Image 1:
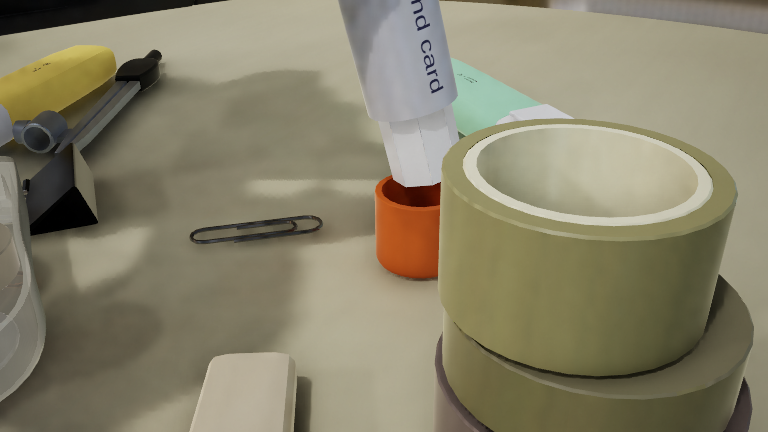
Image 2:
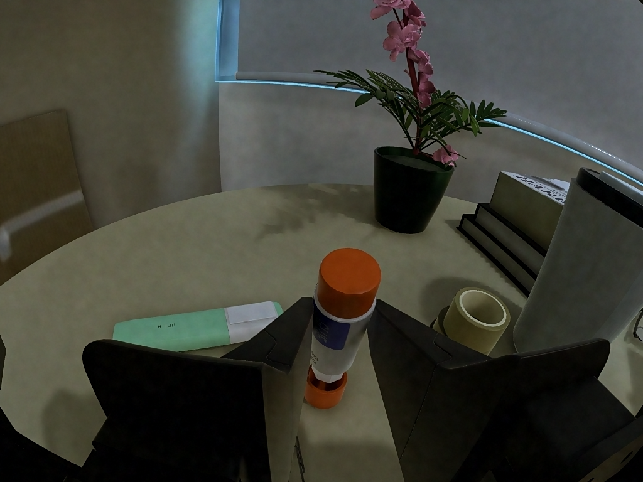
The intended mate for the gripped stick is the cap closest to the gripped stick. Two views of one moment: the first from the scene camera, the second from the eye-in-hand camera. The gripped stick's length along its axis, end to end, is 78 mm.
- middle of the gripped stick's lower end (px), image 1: [428, 170]
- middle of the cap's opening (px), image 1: [420, 189]
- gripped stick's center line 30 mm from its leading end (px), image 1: [398, 45]
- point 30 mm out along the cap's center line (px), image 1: [421, 65]
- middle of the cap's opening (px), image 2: [326, 375]
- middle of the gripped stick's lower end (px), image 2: [328, 367]
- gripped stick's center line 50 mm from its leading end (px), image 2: [340, 318]
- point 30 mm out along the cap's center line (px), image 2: [334, 339]
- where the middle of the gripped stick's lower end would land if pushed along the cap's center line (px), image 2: [327, 373]
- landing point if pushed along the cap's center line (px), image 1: [428, 189]

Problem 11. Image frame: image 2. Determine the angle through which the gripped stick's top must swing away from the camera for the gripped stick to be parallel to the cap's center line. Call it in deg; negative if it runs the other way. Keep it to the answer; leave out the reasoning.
13

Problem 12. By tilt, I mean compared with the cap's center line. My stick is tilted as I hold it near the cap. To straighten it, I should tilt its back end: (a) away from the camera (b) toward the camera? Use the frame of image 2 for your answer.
a

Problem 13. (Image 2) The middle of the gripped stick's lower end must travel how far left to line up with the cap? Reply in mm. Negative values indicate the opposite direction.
0.1

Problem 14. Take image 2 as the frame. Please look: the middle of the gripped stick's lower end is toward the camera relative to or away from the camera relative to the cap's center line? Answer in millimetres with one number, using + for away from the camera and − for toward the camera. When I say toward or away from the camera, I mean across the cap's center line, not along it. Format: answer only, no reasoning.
2.0
